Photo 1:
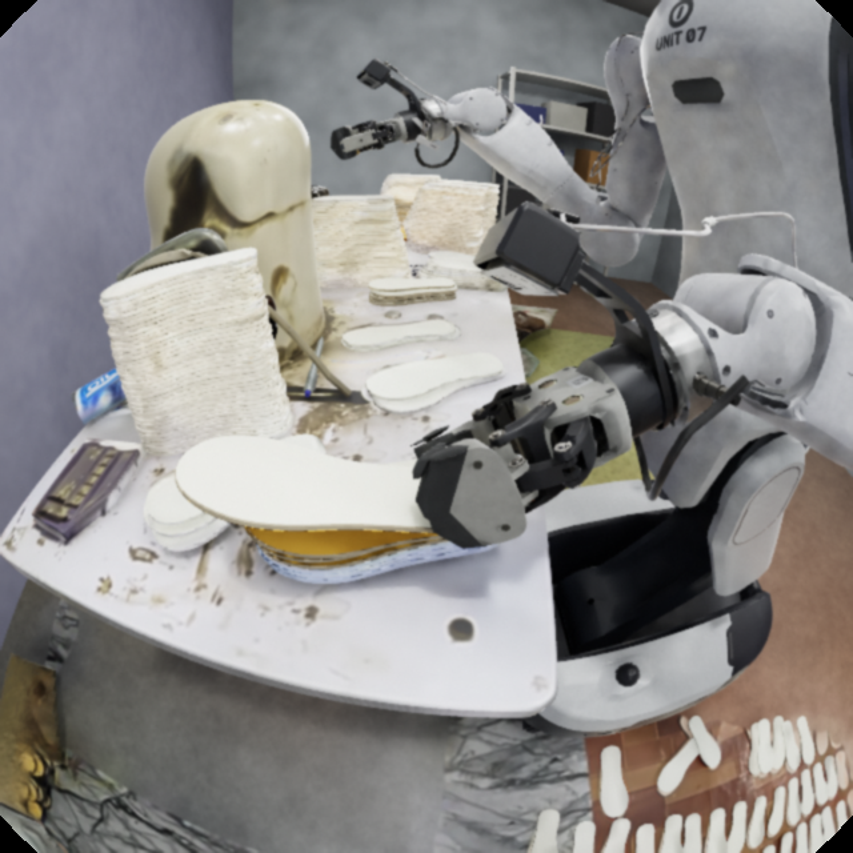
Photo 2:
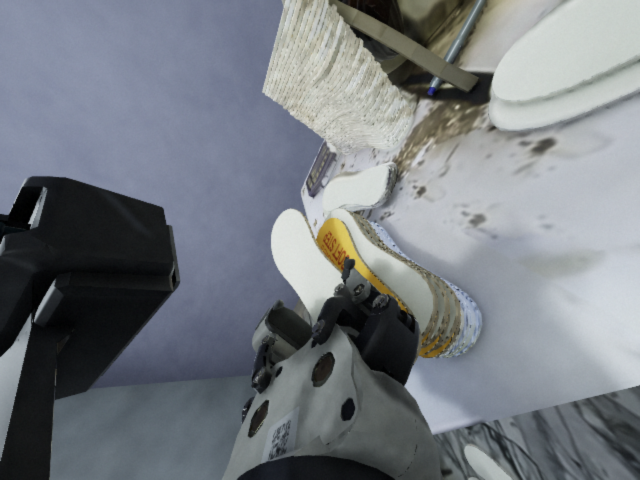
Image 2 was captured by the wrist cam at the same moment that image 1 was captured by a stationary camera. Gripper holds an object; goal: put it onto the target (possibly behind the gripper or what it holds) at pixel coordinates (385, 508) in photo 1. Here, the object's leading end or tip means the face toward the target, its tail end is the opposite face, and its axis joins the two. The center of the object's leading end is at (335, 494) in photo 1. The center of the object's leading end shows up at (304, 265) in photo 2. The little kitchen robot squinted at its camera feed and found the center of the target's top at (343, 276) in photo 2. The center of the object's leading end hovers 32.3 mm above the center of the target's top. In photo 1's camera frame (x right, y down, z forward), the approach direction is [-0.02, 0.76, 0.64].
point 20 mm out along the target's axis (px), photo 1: (383, 488)
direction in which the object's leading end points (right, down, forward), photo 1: [-0.24, 0.84, 0.49]
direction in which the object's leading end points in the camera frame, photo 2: [0.72, 0.21, 0.66]
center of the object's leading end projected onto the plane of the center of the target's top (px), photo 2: (329, 270)
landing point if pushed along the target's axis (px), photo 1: (342, 527)
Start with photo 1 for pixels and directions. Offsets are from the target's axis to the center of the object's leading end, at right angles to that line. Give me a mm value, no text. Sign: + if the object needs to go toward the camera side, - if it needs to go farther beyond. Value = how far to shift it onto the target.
-10.1
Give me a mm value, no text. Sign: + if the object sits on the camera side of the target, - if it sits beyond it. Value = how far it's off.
10.1
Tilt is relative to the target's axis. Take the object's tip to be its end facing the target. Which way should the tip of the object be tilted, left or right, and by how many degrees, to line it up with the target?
Right, 15 degrees
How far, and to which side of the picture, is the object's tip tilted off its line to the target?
15° to the left
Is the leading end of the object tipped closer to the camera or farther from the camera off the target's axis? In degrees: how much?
closer, 7 degrees
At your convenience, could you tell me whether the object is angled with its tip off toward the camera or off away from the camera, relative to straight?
Toward
